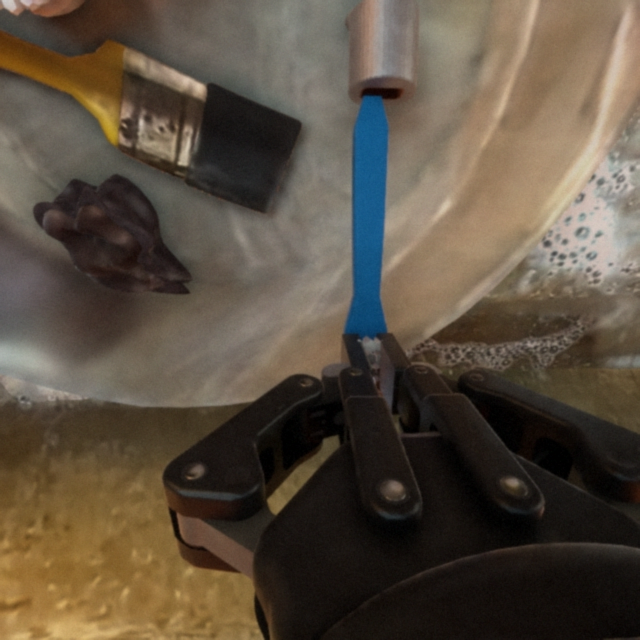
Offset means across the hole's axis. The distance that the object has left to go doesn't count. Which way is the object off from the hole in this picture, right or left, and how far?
Left, 4.5 mm
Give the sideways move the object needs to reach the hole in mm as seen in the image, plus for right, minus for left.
+4.5 mm
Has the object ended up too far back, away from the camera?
No
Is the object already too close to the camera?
Yes
